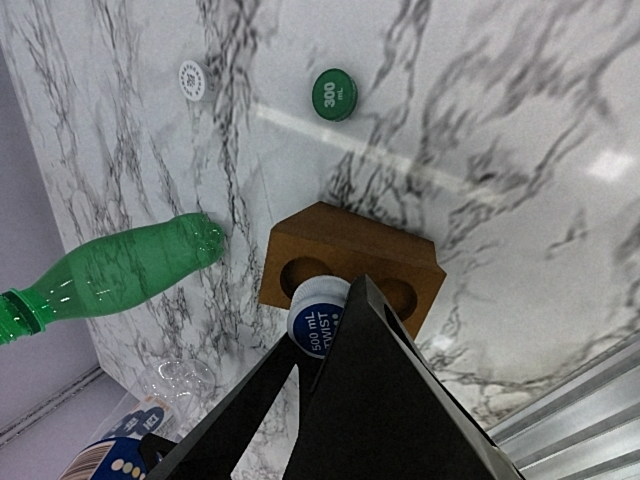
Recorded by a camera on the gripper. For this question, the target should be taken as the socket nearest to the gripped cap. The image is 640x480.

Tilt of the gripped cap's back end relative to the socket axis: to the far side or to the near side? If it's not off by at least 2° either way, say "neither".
neither

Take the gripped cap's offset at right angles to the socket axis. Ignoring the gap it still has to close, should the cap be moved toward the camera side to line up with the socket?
No

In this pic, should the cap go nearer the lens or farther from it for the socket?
Farther

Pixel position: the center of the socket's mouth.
[306, 281]

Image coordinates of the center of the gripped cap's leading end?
[326, 305]

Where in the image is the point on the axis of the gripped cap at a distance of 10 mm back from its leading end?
[325, 321]

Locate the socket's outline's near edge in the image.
[310, 256]

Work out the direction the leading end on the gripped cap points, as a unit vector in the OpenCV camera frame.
[0.06, -0.33, 0.94]

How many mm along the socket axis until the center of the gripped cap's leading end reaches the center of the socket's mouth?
30.4 mm

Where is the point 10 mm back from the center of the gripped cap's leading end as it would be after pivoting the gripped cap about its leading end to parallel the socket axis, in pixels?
[325, 320]

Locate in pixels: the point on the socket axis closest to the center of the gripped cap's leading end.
[298, 315]
